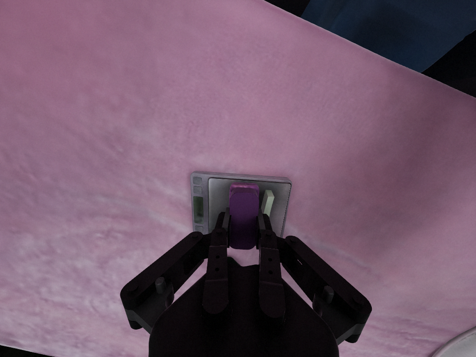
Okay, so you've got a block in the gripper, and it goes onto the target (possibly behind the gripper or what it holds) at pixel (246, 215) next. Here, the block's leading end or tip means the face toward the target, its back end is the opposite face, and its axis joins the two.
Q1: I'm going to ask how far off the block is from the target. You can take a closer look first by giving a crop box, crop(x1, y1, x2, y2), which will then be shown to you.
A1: crop(190, 110, 350, 270)
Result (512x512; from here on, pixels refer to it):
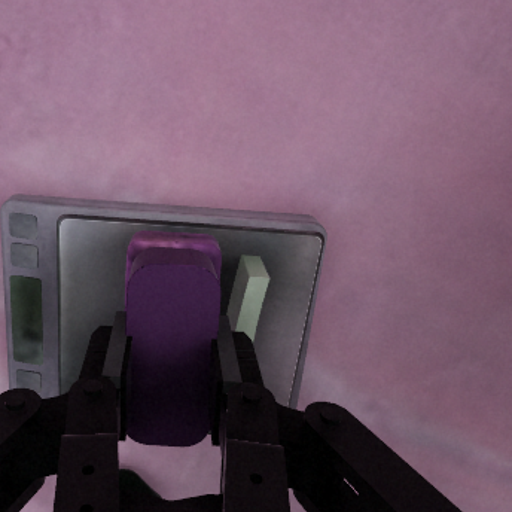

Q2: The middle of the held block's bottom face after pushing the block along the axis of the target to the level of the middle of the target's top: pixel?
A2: (170, 301)

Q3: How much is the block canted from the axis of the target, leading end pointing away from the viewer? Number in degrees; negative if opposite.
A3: 9

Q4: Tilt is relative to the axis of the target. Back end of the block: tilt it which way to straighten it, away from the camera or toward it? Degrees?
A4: Away from the camera, 9°

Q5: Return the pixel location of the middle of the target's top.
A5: (181, 337)

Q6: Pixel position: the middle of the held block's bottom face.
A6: (170, 311)

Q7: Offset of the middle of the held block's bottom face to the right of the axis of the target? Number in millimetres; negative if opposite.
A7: -4

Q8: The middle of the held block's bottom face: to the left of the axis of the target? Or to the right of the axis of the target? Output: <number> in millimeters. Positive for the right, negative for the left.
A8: -4

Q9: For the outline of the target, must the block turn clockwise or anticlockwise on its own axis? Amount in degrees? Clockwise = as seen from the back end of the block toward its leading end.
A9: Clockwise, 1 degree

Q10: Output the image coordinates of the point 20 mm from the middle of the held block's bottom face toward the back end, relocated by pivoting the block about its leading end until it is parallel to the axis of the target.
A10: (171, 341)

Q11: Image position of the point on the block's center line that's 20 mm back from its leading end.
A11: (170, 332)

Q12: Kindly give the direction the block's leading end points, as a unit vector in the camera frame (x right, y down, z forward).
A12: [0.03, -0.18, 0.98]

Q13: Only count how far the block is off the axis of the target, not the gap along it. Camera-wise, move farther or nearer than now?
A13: Farther

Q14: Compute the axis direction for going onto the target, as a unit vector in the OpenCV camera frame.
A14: [0.01, -0.34, 0.94]

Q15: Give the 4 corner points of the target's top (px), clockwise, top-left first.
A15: (55, 215), (327, 231), (288, 440), (57, 427)
